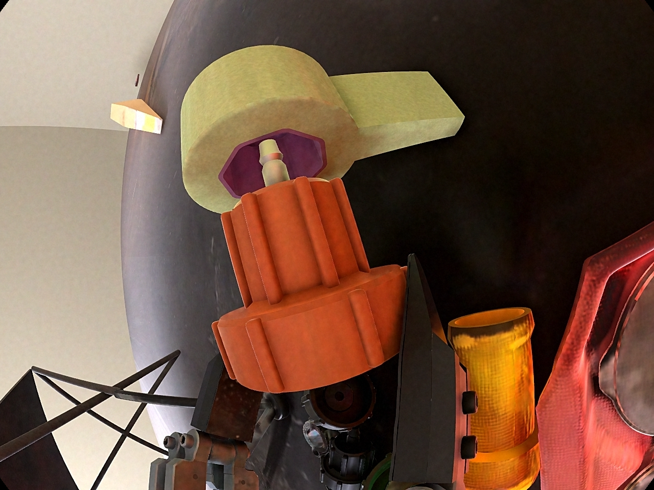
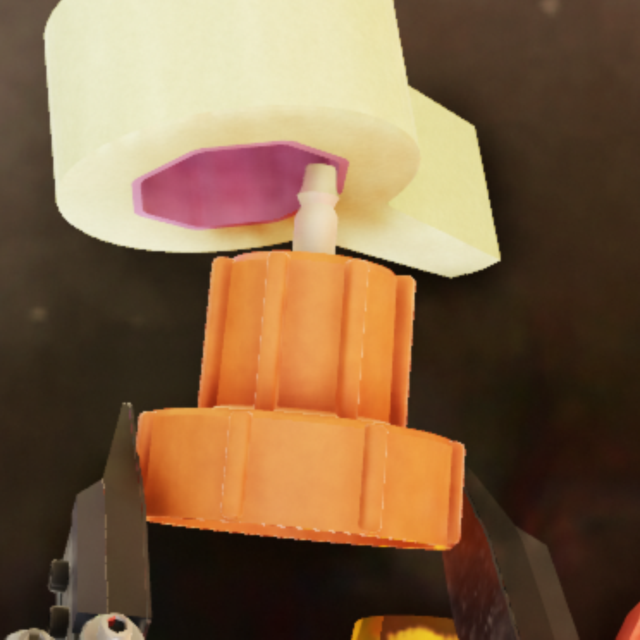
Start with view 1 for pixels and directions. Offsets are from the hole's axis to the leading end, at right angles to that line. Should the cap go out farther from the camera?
Yes
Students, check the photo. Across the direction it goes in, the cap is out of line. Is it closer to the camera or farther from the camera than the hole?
Closer
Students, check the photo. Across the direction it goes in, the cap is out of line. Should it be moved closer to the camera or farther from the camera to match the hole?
Farther
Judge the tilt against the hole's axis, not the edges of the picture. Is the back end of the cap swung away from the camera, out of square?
Yes
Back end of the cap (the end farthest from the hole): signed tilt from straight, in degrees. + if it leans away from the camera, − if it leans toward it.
15°
